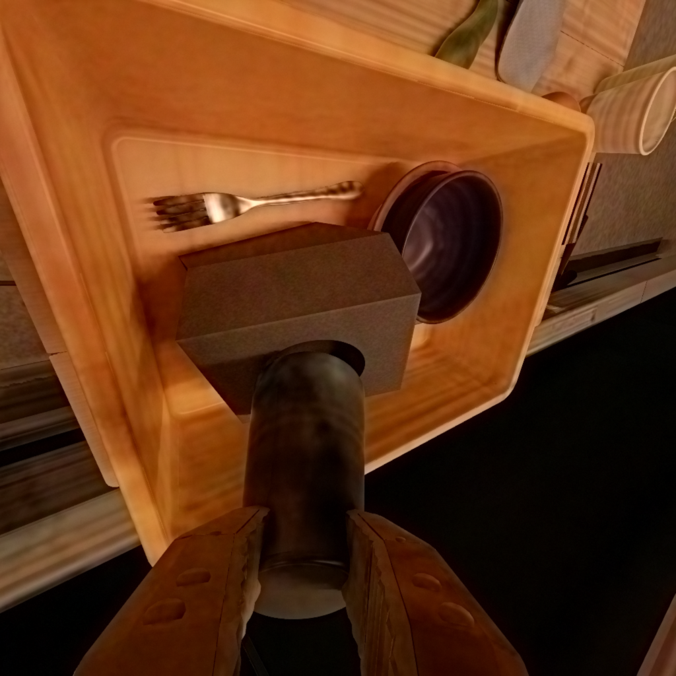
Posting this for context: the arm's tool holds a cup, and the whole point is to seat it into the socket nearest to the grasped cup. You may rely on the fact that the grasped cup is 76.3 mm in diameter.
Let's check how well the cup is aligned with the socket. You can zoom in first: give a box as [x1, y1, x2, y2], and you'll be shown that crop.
[110, 240, 500, 630]
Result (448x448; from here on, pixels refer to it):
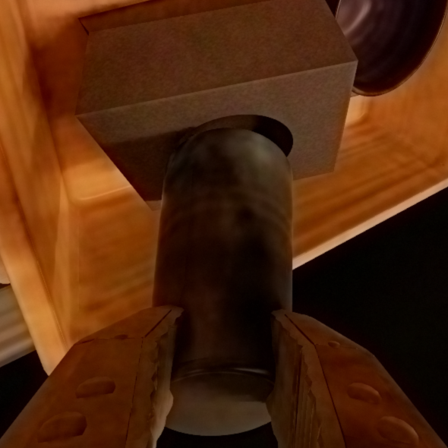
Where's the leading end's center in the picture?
(229, 182)
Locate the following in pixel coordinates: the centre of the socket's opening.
(234, 153)
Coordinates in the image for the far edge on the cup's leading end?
(234, 228)
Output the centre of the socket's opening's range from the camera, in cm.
21.9 cm
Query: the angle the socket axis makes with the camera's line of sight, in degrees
57.9°
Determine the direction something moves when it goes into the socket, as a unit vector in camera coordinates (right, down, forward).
[-0.20, -0.77, 0.61]
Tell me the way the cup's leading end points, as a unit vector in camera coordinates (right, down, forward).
[-0.05, -0.49, 0.87]
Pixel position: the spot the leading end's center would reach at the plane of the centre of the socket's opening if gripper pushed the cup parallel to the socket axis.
(224, 153)
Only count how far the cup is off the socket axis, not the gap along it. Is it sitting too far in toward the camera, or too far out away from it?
Too far in toward the camera
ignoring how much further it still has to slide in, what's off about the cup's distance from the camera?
it's too close
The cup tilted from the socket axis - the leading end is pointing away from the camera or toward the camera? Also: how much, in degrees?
away, 22.5°
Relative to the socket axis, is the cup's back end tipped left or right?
left
